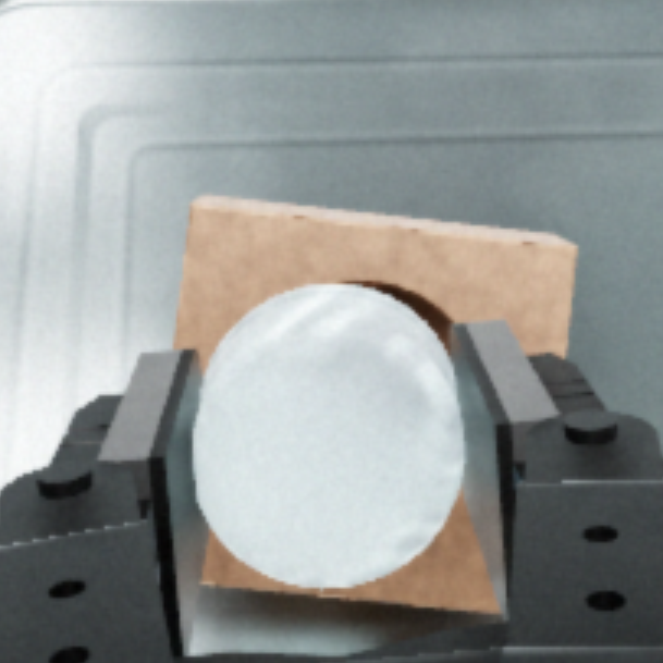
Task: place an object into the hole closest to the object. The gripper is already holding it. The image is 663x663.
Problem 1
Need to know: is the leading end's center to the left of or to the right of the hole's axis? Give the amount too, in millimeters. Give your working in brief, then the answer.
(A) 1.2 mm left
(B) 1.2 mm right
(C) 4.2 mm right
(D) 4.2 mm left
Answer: Leading end at [329, 407], hole at [358, 408]
Gap along the axis ≈ 24.4 mm
Pushed straight in, it lands at [329, 369]
Its miss has a component of 29.0 px to the left
Scale that way ≈ 6.98 px/mm
Offset = 29.0 / 6.98 = 4.2 mm
Final answer: D
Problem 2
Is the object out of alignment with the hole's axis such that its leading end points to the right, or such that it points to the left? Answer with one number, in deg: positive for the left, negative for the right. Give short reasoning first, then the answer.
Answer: Leading end at [329, 407]
10 mm back along its center line: [331, 438]
If it were straight, that would be at [329, 426]
The difference has a component of 2.5 px to the right
At about 8.52 px/mm, that's 2.5 / 8.52 = 0.3 mm
Its rear end leans asin(0.3 / 10) = 2° that way, so its leading end points to the left
Final answer: 2
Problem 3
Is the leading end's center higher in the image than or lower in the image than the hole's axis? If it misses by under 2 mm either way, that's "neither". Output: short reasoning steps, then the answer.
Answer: Leading end at [329, 407], hole at [358, 408]
Gap along the axis ≈ 24.4 mm
Pushed straight in, it lands at [329, 369]
Its miss has a component of 39.9 px toward the top of the picture
Scale that way ≈ 7.05 px/mm
Offset = 39.9 / 7.05 = 5.7 mm
Final answer: higher
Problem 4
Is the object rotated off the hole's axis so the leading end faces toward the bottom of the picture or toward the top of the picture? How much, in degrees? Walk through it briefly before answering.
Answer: Leading end at [329, 407]
10 mm back along its center line: [331, 438]
If it were straight, that would be at [329, 426]
The difference has a component of 12.1 px toward the bottom of the picture
At about 8.61 px/mm, that's 12.1 / 8.61 = 1.4 mm
Its rear end leans asin(1.4 / 10) = 8° that way, so its leading end points toward the top of the picture
Final answer: 8 deg up
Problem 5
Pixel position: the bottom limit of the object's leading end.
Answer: [328, 531]
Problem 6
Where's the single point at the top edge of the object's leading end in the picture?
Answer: [330, 280]
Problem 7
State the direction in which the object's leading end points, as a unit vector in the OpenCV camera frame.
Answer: [-0.07, -0.10, 0.99]
